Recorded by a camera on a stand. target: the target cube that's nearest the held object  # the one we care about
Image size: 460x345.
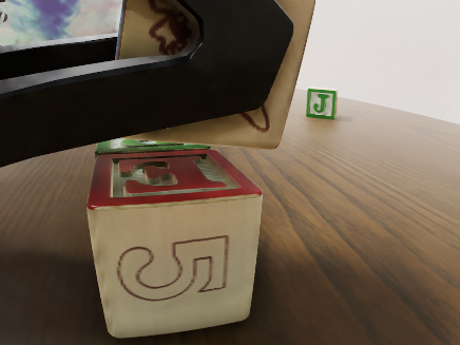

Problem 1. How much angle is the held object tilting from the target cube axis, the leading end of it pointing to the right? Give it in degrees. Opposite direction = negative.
-9
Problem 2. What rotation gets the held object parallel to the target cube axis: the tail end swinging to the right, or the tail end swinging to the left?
Left
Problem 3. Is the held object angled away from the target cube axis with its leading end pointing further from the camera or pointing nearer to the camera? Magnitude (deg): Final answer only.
Further, 10°
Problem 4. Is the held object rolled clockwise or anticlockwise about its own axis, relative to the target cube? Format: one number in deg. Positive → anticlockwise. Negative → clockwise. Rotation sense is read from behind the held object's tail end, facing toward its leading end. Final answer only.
-1
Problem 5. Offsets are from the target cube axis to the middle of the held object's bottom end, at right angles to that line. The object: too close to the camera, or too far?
Too far
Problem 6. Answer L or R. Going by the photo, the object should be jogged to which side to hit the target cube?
L
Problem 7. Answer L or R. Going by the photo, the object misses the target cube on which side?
R
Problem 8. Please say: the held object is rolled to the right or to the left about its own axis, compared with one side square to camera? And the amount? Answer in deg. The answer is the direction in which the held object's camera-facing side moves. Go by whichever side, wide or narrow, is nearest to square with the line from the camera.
Right, 13°
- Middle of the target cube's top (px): (166, 170)
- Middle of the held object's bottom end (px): (183, 117)
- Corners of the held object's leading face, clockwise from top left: (113, 90), (229, 102), (277, 154), (107, 142)
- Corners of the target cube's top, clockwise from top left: (95, 153), (216, 147), (269, 193), (83, 208)
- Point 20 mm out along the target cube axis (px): (165, 68)
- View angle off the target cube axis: 71°
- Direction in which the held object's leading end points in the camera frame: [-0.18, 0.91, 0.37]
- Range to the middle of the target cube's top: 6.4 cm
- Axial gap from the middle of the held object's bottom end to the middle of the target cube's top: 10 mm
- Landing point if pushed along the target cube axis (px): (183, 162)
